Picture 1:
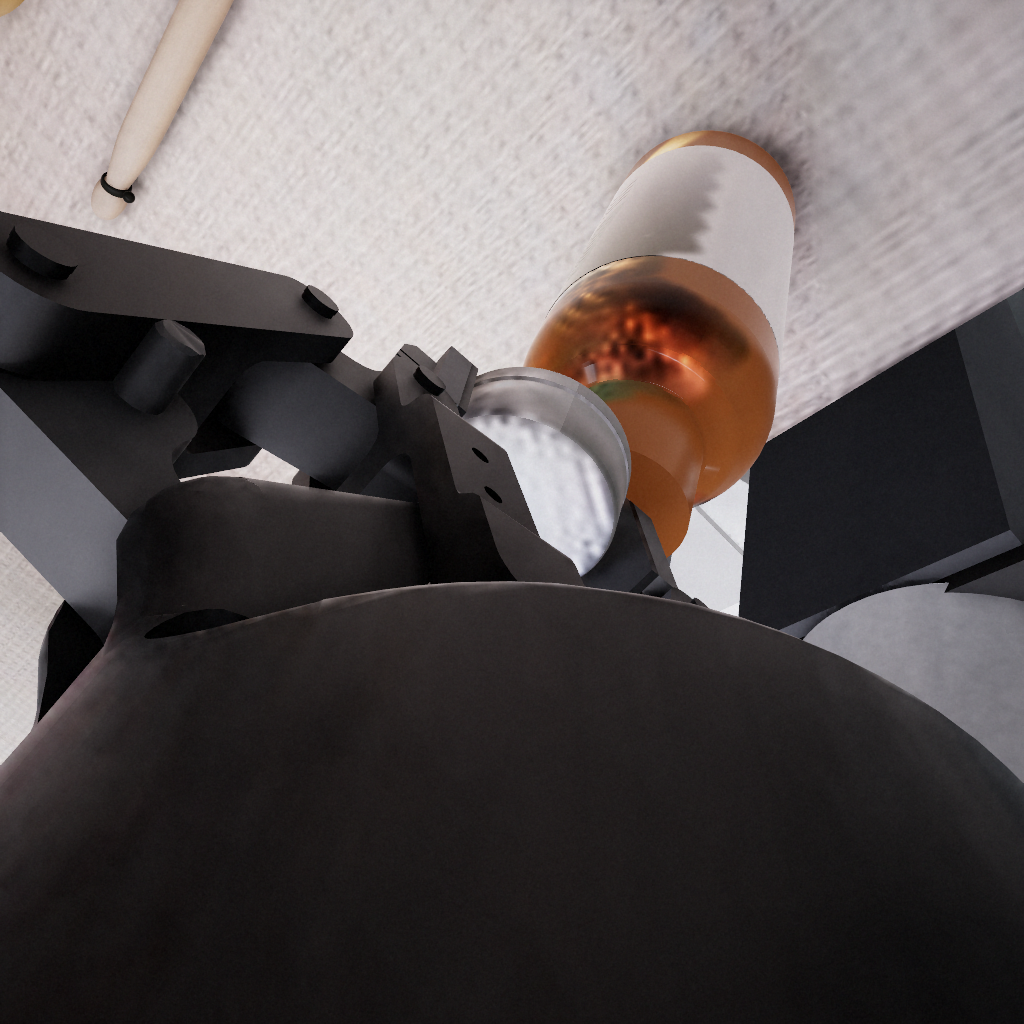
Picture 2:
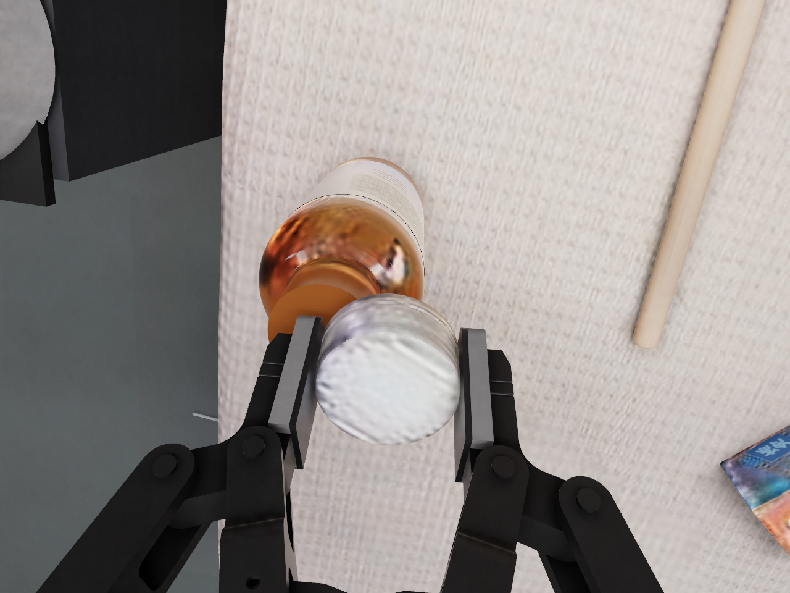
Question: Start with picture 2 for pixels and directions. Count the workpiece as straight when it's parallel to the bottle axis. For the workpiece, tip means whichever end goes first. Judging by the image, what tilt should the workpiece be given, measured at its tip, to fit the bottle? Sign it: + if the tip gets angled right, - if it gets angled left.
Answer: 3°
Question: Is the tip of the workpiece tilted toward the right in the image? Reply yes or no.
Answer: no
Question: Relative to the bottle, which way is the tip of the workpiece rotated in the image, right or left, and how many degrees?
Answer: Left, 3 degrees
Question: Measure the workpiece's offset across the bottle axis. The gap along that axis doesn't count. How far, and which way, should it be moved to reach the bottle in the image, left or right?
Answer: 21.1 mm left
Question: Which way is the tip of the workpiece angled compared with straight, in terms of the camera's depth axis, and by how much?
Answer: Toward the camera, 7°
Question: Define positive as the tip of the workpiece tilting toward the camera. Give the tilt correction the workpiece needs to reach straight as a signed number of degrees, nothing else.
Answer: -7
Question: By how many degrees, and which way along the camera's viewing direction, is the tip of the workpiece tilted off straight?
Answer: 7° toward the camera
